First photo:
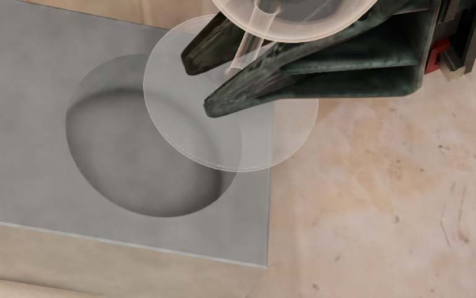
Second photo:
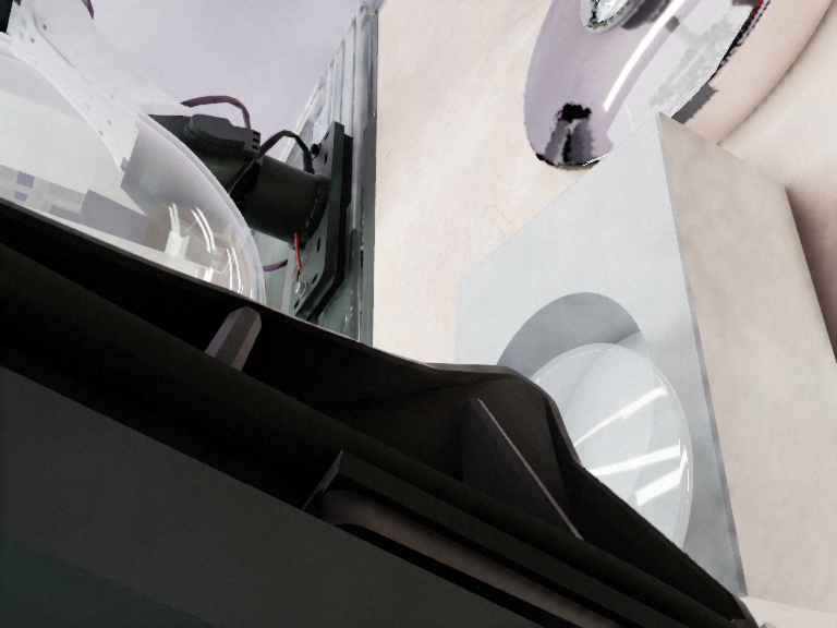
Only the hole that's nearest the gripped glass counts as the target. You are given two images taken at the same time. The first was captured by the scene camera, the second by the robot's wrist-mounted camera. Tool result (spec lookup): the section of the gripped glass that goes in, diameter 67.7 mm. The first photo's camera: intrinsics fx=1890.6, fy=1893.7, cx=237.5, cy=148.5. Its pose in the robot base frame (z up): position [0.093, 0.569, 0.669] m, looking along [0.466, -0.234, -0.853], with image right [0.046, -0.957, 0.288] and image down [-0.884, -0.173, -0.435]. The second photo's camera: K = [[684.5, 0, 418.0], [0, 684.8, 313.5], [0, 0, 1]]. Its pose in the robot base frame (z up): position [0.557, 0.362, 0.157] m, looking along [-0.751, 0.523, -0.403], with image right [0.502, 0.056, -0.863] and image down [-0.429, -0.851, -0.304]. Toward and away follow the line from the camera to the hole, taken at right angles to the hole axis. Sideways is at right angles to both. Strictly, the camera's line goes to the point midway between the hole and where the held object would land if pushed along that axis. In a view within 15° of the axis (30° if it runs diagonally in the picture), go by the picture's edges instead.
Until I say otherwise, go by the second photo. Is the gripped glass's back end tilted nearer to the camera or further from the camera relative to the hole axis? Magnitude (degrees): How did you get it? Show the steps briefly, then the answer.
If it were straight, the gripped glass would be seen about 51° from end-on
It's seen about 52° from end-on
Its back end leans 52 - 51 = 1° further from the camera, so its leading end points nearer to the camera
Final answer: further, 1 degree

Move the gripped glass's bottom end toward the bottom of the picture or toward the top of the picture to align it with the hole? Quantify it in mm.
up, 15.9 mm

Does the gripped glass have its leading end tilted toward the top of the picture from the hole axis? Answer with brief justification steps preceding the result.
Leading end at (563, 497)
10 mm back along its center line: (525, 484)
If it were straight, that would be at (525, 488)
The difference has a component of 3.9 px toward the top of the picture
At about 5.0 px/mm, that's 3.9 / 5.0 = 0.8 mm
Its back end leans asin(0.8 / 10) = 5° that way, so its leading end points toward the bottom of the picture
Final answer: no

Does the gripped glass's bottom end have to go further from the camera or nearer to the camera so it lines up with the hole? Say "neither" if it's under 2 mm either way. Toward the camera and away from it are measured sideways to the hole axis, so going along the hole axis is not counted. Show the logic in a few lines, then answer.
The second photo: leading end at (563, 497), hole at (549, 421)
The first photo: leading end at (230, 93), hole at (154, 133)
Let g be the gap along the axis, d the offset away from the second photo's camera, and s the offset downward in the second photo
s ≈ 15.9 mm
In the second photo it looks -7.1 mm out along the axis: 0.8 g + 0.6 d - 0.03 s = -7.1
In the first photo it looks 27.8 mm out along the axis: 0.51 g - 0.86 d - 0.06 s = 27.8
Solving: g = 11.6 mm, d = -26.5 mm
Final answer: further
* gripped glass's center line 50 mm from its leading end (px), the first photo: (259, 26)
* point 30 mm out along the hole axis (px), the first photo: (175, 97)
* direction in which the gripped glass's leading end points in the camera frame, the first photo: [-0.21, 0.46, 0.87]
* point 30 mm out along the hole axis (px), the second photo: (449, 390)
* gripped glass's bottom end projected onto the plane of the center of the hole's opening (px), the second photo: (605, 508)
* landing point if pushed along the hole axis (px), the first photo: (222, 107)

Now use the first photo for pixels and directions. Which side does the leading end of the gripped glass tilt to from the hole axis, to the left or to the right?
right

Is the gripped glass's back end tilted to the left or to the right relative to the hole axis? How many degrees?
left, 5 degrees
